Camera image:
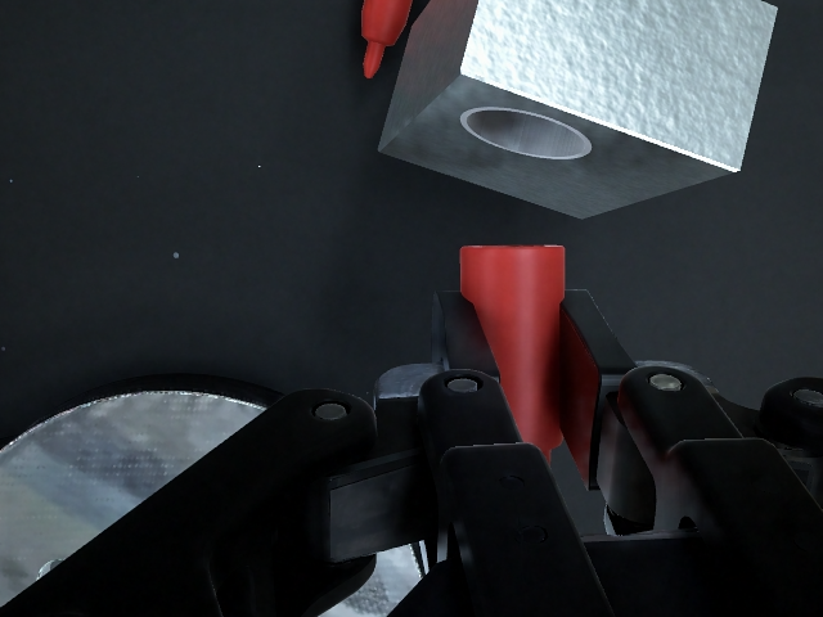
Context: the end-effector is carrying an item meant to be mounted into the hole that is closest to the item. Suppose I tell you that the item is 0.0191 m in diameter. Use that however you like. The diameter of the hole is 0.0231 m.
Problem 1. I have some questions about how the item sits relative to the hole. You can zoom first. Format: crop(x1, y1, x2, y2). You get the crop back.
crop(333, 60, 823, 550)
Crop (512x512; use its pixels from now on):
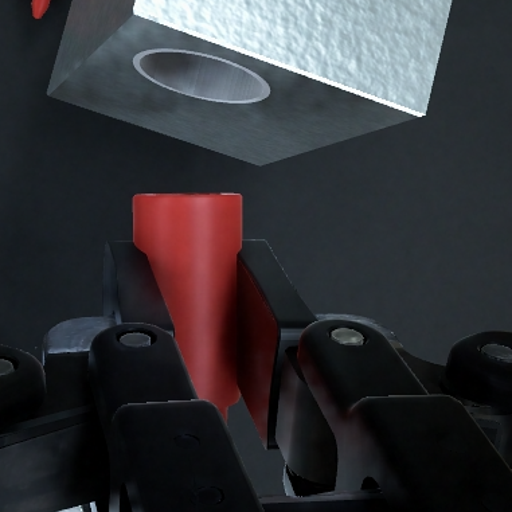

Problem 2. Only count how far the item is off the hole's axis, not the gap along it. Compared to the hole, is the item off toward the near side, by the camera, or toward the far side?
Toward the near side, 4.3 mm.

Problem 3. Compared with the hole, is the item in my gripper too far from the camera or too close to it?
It's too close to the camera.

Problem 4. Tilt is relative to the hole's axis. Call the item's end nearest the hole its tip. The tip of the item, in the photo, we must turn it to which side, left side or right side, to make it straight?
right

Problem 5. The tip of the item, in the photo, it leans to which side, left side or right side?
left

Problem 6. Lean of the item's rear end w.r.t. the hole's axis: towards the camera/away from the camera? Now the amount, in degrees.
12° away
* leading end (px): (187, 194)
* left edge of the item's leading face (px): (132, 194)
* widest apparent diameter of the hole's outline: 127 px
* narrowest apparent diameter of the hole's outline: 40 px
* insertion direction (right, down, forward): [0.26, -0.96, 0.10]
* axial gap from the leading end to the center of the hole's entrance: 22.5 mm
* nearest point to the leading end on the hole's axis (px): (170, 194)
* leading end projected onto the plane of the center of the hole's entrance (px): (218, 73)
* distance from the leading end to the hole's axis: 5.2 mm
